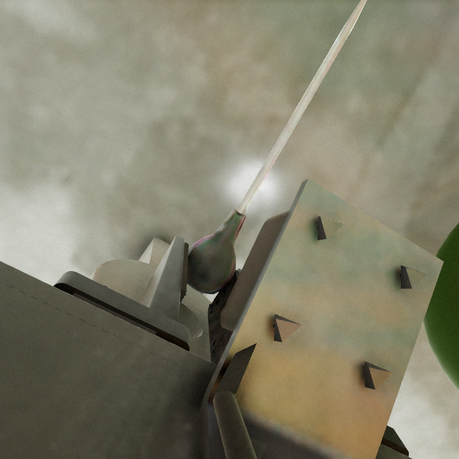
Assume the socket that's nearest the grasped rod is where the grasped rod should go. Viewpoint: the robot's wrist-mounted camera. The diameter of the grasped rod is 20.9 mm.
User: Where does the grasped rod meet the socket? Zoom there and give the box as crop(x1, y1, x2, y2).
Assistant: crop(60, 130, 340, 410)
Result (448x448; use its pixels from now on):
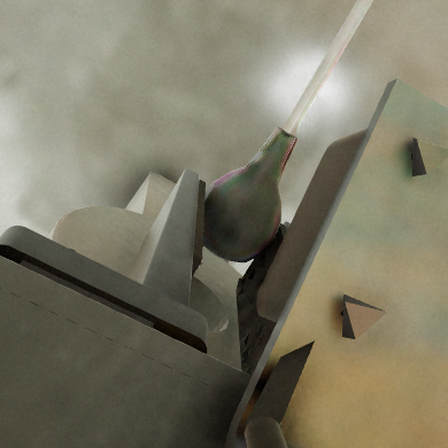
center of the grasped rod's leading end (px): x=217, y=252
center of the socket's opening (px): x=187, y=296
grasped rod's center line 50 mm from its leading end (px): x=318, y=80
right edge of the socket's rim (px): x=227, y=325
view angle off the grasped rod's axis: 72.1 degrees
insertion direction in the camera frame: [-0.58, 0.79, 0.19]
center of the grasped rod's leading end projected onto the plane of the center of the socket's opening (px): x=187, y=292
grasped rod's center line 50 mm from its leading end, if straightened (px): x=336, y=92
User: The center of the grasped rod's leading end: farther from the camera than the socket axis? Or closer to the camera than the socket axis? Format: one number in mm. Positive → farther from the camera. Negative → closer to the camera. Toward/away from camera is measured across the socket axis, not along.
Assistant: 1.7
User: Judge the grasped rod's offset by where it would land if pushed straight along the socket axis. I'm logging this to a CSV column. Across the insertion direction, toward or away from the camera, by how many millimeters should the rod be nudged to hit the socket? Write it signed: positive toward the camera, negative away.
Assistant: 1.7
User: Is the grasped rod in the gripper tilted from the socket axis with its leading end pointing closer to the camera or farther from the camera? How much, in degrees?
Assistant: closer, 2.4 degrees
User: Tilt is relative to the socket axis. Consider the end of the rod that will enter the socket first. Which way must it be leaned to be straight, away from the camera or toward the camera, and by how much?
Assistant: Away from the camera, 2.4°
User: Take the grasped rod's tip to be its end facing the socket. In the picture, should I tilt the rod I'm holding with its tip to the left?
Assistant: Yes
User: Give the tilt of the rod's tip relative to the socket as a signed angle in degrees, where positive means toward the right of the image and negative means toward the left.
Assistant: +5.9°
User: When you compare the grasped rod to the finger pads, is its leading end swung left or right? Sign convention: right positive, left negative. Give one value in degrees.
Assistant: 0.5
